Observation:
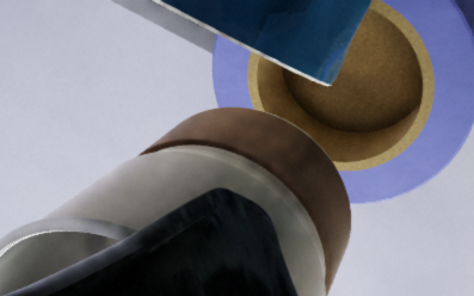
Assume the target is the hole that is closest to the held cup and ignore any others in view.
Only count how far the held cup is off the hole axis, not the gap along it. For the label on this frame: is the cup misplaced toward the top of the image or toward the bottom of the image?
Bottom

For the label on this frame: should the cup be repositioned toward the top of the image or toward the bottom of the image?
Top

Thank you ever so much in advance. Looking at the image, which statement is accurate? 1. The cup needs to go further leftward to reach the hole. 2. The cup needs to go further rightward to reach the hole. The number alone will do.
2

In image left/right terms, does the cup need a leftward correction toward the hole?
No

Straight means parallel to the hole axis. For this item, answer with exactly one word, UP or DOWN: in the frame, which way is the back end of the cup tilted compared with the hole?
UP

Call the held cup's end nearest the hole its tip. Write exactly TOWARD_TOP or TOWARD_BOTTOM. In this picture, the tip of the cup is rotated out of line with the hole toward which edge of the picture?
TOWARD_BOTTOM
